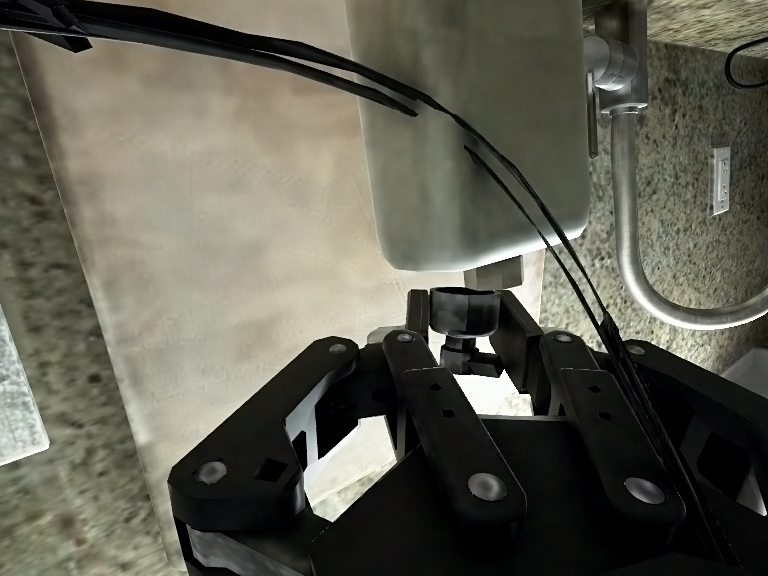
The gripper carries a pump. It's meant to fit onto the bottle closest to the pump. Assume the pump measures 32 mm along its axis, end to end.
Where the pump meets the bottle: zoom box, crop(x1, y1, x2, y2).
crop(350, 170, 570, 390)
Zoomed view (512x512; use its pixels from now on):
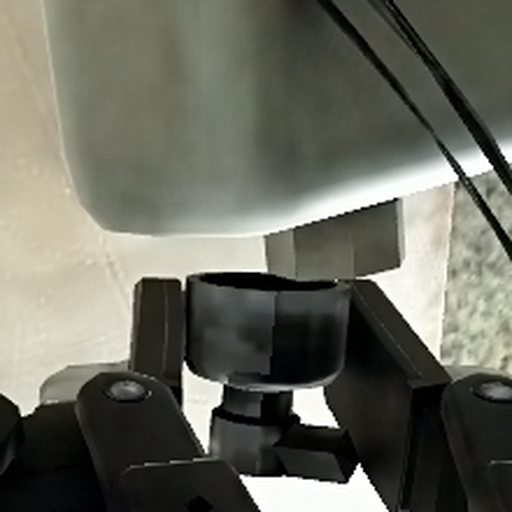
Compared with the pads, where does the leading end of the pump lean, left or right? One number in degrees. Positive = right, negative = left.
2.7
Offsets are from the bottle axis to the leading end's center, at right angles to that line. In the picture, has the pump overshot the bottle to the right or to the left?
It has overshot to the left.
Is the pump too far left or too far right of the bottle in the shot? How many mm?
Left, 10.3 mm
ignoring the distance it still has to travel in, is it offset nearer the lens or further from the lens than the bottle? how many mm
further from the lens, 10.0 mm
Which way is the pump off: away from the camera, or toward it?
away
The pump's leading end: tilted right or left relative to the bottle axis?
Right
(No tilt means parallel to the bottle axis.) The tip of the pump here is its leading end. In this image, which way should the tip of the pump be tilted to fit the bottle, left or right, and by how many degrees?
Left, 9.8 degrees
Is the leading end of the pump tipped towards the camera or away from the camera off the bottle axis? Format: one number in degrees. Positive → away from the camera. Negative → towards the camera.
5.3
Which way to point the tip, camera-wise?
Toward the camera.
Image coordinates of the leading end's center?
(267, 278)
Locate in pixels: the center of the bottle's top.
(336, 264)
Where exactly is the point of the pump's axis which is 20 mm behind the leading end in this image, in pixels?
(256, 401)
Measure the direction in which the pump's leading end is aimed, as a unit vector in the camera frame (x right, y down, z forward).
[0.05, -0.99, -0.15]
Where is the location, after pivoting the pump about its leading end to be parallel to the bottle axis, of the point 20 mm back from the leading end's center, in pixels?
(278, 398)
